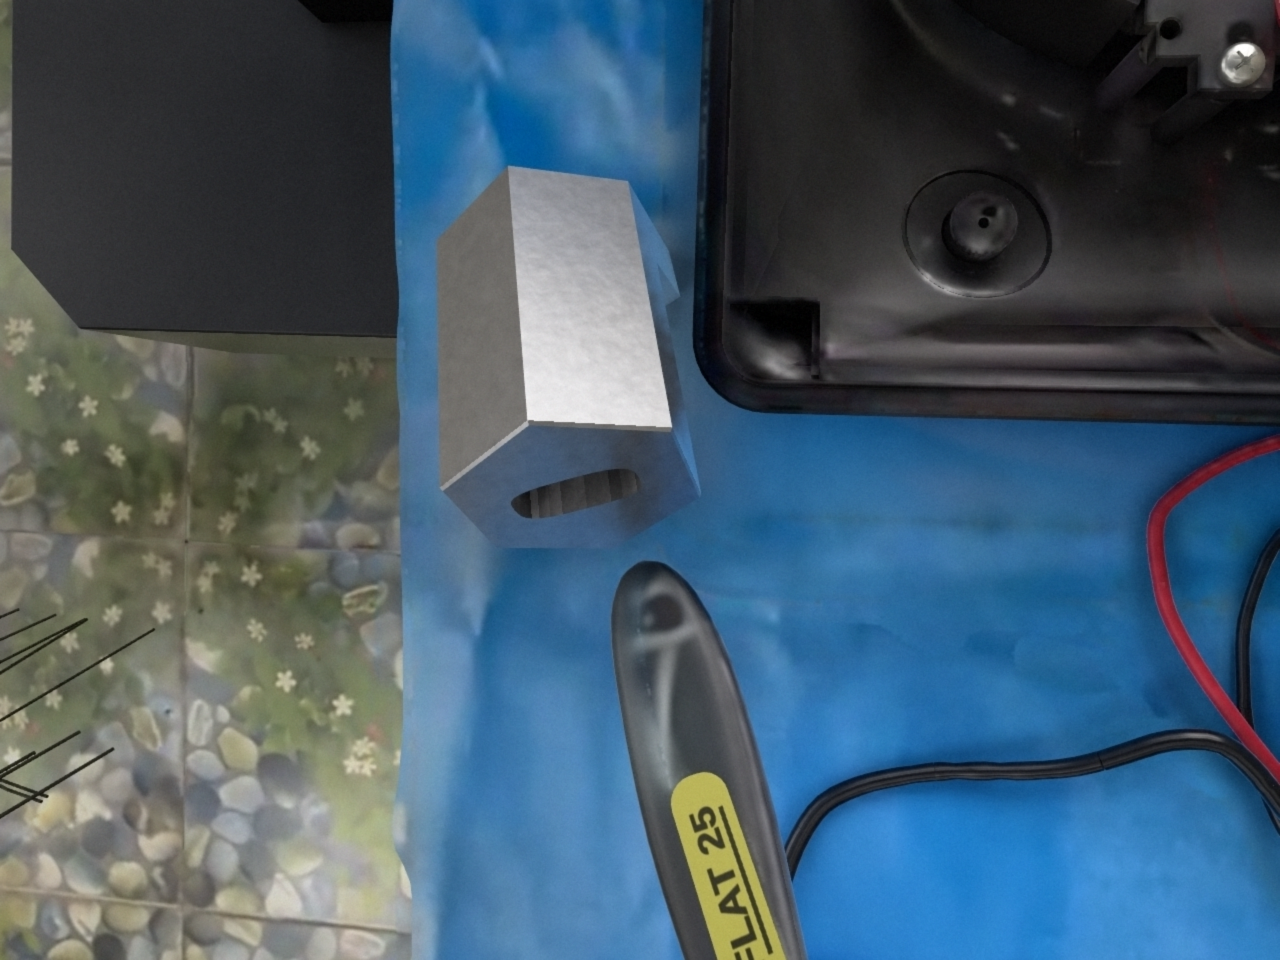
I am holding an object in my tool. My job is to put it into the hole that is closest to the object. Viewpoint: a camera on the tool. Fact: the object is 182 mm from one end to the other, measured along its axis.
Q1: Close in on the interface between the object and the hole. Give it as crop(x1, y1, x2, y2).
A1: crop(290, 170, 1080, 960)
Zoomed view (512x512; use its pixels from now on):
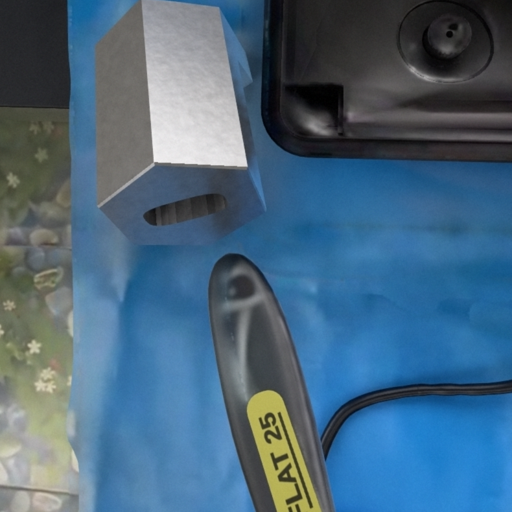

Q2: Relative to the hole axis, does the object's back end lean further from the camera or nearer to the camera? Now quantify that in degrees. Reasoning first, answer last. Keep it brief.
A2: If it were straight, the object would be seen about 64° from end-on
It's seen about 64° from end-on
Its back end leans 64 - 64 = 0°
Final answer: 0°

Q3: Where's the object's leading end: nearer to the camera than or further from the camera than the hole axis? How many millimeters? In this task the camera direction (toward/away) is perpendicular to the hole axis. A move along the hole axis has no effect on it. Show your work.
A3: Leading end at (228, 254), hole at (185, 210)
Gap along the axis ≈ 3.5 mm
Pushed straight in, it lands at (226, 243)
Its miss has a component of 38.4 px further from the camera
Scale that way ≈ 1.81 px/mm
Offset = 38.4 / 1.81 = 21.2 mm
Final answer: further, 21.2 mm

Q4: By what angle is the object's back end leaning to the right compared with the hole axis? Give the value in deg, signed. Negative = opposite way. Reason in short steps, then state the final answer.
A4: Leading end at (228, 254)
50 mm back along its center line: (277, 439)
If it were straight, that would be at (255, 444)
The difference has a component of 22.1 px to the right
At about 4.24 px/mm, that's 22.1 / 4.24 = 5.2 mm
Its back end leans asin(5.2 / 50) = 6° that way, so its leading end points to the left
Final answer: 6
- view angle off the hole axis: 59°
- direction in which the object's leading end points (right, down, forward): [-0.23, -0.82, 0.52]
